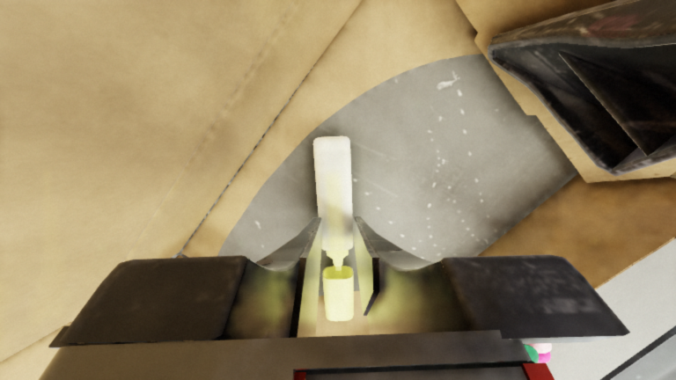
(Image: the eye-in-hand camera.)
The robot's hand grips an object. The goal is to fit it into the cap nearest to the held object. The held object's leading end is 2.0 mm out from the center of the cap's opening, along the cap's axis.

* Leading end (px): (338, 270)
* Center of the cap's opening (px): (337, 272)
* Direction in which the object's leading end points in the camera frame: [0.04, 0.94, 0.33]
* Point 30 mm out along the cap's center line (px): (336, 238)
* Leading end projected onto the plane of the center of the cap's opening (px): (338, 272)
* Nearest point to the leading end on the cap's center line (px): (337, 270)
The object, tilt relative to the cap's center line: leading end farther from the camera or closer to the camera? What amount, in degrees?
2° farther
